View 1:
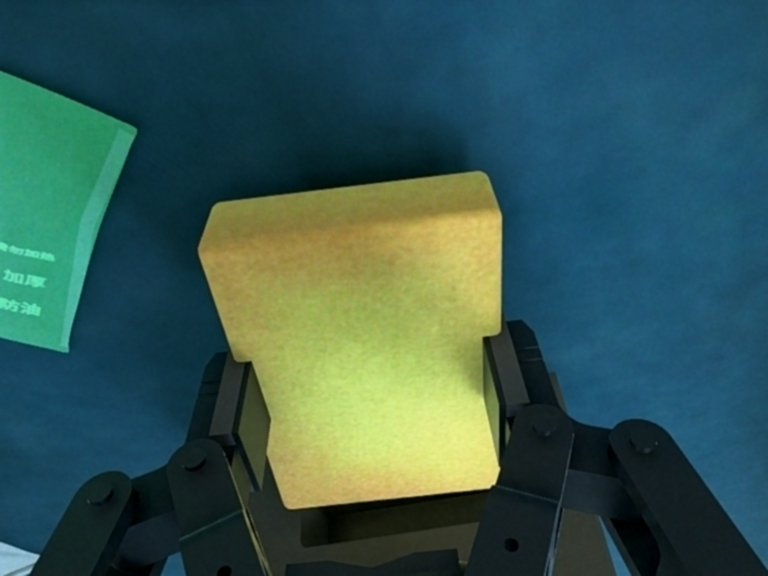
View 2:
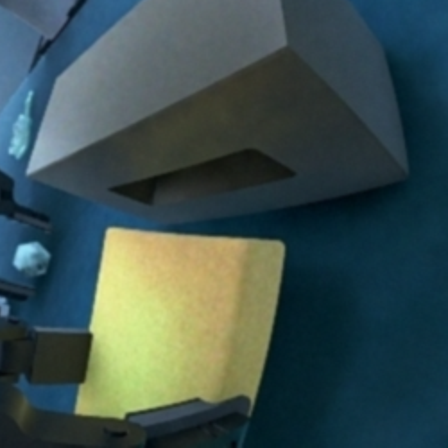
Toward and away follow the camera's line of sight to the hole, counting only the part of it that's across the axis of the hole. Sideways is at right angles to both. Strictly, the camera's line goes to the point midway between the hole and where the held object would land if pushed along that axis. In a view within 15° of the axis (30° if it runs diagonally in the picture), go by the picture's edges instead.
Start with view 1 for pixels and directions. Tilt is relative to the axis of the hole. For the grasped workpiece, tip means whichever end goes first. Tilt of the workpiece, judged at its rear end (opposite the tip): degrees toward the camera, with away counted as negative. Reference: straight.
-5°
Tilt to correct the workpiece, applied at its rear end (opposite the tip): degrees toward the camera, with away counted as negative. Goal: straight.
5°
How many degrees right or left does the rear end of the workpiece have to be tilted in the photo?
9° left.
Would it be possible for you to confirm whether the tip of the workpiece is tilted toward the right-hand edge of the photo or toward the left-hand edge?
It is tilted toward the left-hand edge.
